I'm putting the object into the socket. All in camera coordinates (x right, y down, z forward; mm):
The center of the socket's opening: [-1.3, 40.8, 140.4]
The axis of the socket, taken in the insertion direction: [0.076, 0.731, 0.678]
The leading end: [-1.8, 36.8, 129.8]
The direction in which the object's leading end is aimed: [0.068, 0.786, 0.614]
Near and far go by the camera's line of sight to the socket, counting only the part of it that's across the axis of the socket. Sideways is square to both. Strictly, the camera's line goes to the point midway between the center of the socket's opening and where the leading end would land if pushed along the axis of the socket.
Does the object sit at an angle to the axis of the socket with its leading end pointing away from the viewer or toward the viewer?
toward

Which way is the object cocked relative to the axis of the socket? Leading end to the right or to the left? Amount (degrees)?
left, 1°

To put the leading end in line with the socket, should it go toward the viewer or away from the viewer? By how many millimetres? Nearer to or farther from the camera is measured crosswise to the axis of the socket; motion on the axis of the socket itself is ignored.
away, 5.1 mm
